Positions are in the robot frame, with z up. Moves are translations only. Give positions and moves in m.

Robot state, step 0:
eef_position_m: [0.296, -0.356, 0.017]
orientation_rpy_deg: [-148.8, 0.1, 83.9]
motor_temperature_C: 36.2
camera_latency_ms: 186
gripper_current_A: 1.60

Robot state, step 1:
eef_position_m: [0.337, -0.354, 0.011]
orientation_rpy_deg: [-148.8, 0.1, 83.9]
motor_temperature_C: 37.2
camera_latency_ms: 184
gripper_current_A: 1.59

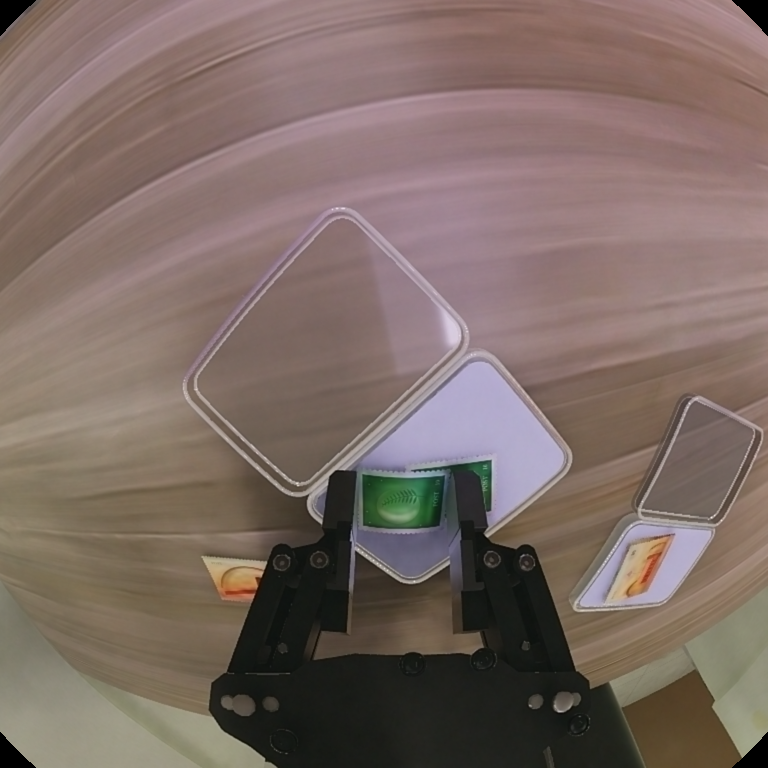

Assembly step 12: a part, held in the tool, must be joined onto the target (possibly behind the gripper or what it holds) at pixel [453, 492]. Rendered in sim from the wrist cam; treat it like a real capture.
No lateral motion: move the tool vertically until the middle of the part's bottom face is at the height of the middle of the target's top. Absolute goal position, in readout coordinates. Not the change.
[0.337, -0.354, 0.011]

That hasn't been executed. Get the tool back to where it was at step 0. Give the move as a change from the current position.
[-0.041, -0.002, 0.006]
